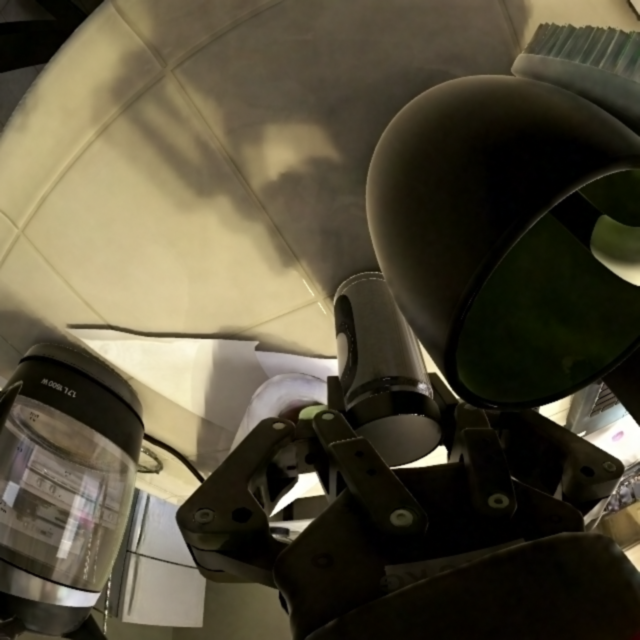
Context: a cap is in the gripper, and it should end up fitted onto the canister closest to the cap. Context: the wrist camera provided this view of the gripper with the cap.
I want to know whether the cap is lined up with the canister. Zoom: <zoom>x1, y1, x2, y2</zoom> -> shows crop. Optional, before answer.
<zoom>320, 340, 480, 500</zoom>
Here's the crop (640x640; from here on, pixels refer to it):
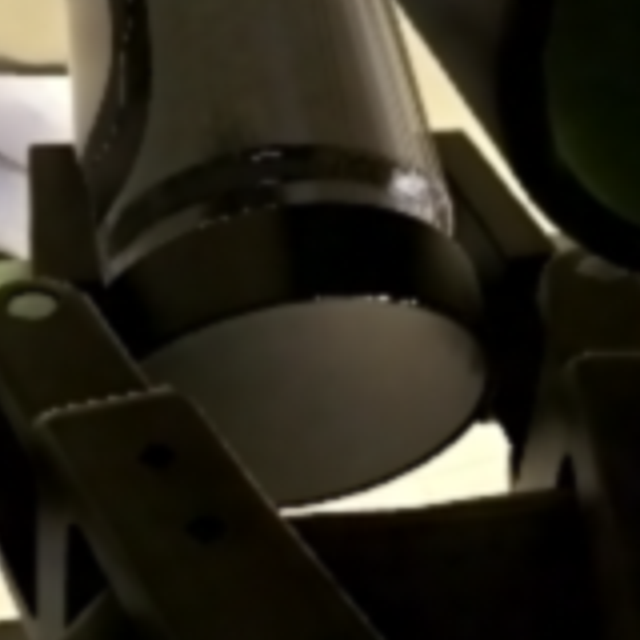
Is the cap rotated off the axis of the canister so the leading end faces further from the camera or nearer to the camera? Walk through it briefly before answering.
If it were straight, the cap would be seen about 62° from end-on
It's seen about 56° from end-on
Its rear end leans 62 - 56 = 6° nearer to the camera, so its leading end points further from the camera
Answer: Further
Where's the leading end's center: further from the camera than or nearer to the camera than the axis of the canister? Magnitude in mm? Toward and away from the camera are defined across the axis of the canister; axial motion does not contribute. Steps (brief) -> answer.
Leading end at [281, 329], canister at [274, 277]
Gap along the axis ≈ 6.9 mm
Pushed straight on, it lands at [273, 278]
Its miss has a component of 0.2 px further from the camera
Scale that way ≈ 4.29 px/mm
Offset = 0.2 / 4.29 = 0.0 mm
Answer: 0.0 mm
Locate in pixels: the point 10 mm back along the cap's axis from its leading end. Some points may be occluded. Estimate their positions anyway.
[294, 404]
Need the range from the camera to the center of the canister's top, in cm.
15.3 cm
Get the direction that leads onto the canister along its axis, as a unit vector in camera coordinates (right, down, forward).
[-0.02, -0.69, 0.73]
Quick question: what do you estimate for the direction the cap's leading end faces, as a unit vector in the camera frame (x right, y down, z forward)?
[0.00, -0.60, 0.80]
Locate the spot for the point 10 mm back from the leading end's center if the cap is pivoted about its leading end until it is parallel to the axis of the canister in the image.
[293, 409]
